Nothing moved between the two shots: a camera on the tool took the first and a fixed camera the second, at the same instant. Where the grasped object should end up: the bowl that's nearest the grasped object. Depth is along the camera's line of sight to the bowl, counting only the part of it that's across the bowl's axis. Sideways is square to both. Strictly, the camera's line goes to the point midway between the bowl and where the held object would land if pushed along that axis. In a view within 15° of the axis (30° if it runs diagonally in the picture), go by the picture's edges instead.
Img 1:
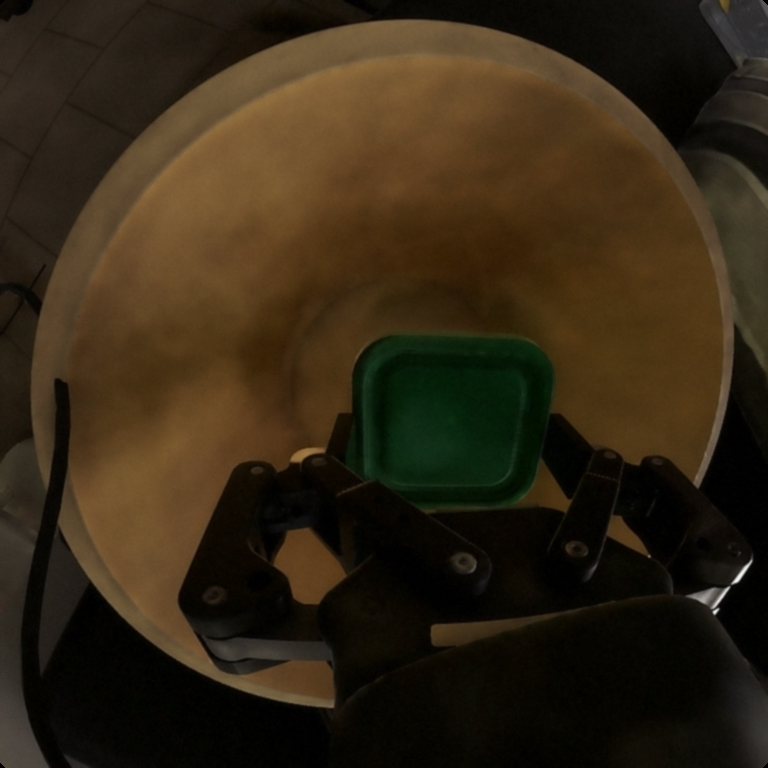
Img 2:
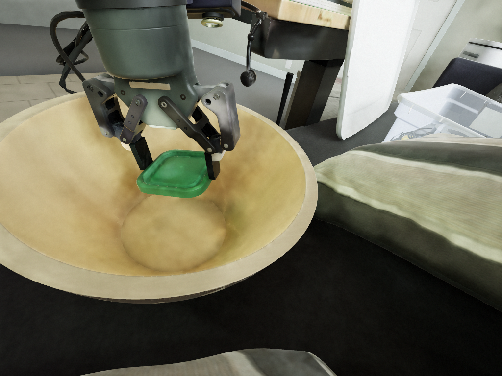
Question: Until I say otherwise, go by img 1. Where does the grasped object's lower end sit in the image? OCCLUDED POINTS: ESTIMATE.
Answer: [450, 424]

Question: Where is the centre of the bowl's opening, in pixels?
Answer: [445, 441]

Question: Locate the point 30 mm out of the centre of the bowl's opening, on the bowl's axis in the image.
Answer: [468, 472]

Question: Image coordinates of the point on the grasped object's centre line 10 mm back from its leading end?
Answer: [453, 434]

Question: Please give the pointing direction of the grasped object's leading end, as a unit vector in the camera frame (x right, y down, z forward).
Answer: [0.06, -0.33, 0.94]

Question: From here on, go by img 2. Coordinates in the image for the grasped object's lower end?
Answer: [181, 173]

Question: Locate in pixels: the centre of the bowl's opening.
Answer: [178, 187]

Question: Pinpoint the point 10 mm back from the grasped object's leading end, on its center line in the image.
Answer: [179, 167]

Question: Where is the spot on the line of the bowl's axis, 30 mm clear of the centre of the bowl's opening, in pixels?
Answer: [177, 168]

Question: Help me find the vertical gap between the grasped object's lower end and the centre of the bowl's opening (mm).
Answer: 11 mm

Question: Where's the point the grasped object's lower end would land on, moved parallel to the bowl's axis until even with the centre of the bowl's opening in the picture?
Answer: [181, 180]

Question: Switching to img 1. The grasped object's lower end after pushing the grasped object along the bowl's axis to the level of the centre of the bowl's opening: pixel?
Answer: [442, 415]

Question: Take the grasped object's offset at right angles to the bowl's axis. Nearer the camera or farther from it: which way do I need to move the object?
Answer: Farther from it.

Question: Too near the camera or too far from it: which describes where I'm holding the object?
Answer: Too near the camera.

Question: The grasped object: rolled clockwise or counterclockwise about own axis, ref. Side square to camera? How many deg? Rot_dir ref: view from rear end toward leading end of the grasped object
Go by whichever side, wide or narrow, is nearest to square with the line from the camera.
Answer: clockwise, 17°

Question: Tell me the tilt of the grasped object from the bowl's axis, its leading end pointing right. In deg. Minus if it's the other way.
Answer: 12

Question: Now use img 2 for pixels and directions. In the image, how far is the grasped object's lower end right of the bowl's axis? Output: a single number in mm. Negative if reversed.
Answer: 4

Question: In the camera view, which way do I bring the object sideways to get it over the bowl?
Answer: To the left
